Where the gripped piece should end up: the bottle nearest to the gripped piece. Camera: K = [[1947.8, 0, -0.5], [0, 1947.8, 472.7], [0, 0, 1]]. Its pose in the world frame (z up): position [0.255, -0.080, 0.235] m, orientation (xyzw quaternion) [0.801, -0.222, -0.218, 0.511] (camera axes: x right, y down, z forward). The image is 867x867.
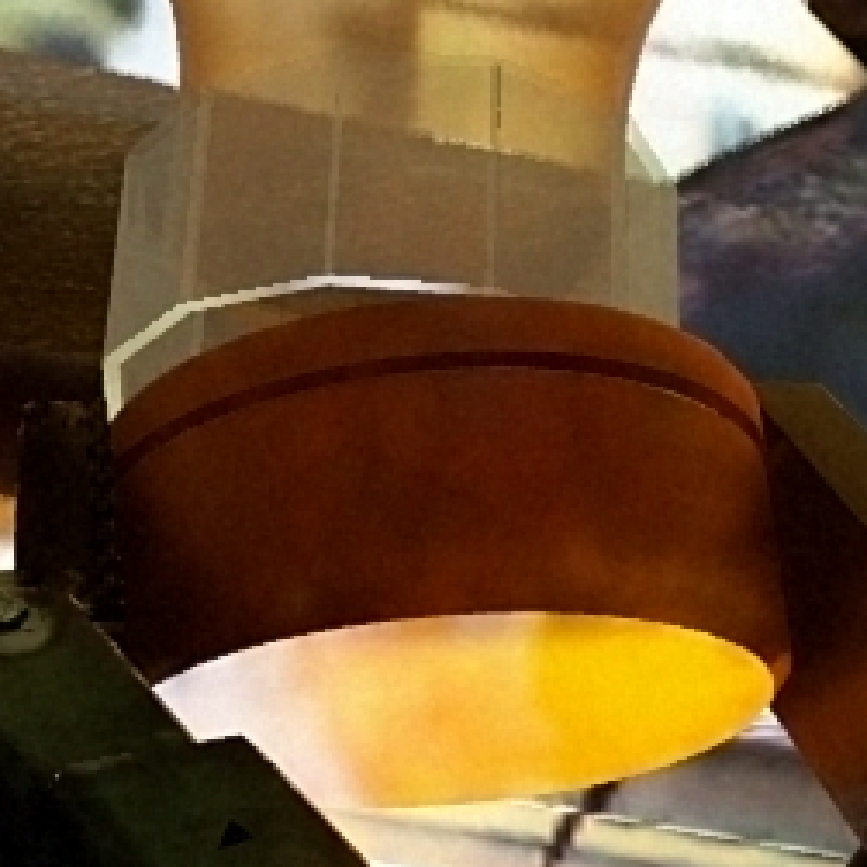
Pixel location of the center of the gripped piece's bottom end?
(413, 452)
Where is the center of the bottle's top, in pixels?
(378, 414)
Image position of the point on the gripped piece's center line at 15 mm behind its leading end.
(430, 620)
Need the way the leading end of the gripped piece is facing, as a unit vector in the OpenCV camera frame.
[0.00, -0.90, 0.43]
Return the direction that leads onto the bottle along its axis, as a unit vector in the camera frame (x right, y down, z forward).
[0.12, -0.92, 0.38]
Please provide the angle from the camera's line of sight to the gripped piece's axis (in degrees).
64
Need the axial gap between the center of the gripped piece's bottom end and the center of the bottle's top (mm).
3.8
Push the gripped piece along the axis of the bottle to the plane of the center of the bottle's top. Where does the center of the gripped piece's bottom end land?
(415, 411)
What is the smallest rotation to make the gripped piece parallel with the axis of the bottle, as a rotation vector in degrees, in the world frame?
[-2, -8, 0]
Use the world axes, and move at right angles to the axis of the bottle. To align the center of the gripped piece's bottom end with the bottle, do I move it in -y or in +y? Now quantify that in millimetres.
0.6 mm +y
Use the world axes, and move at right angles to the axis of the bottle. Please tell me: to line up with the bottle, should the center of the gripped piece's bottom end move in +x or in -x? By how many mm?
3.0 mm -x
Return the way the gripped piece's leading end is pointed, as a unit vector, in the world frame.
[-0.13, 0.03, -0.99]
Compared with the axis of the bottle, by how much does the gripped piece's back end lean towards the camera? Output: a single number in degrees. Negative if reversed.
2
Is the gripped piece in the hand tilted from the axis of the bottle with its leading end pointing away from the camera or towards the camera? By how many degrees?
2° away
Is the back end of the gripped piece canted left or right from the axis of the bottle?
right
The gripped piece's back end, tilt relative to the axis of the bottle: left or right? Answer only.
right
